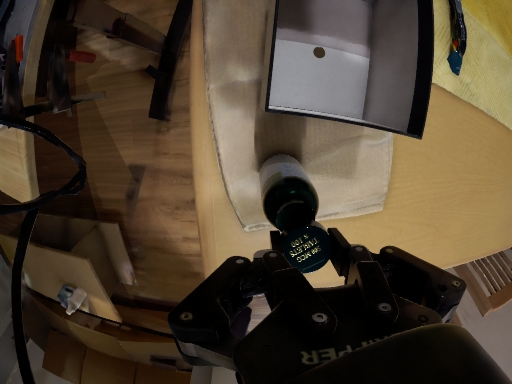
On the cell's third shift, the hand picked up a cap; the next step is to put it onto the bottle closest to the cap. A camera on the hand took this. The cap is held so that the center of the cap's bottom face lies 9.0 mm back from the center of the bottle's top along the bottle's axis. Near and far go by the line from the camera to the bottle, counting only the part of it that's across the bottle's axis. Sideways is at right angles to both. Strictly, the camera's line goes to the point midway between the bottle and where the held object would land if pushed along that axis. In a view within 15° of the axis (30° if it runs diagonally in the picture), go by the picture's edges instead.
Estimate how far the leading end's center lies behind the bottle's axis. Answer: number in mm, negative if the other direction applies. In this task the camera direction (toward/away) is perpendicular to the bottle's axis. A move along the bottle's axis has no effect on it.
16
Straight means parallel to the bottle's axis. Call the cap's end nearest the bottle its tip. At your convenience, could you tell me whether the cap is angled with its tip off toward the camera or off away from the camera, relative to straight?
Away
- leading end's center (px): (303, 243)
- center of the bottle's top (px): (296, 220)
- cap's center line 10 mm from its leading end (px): (305, 249)
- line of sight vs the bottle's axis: 33 degrees
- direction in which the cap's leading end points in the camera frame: [0.05, -0.22, 0.97]
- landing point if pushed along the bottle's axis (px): (301, 236)
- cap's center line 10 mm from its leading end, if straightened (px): (306, 251)
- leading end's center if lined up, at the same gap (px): (298, 226)
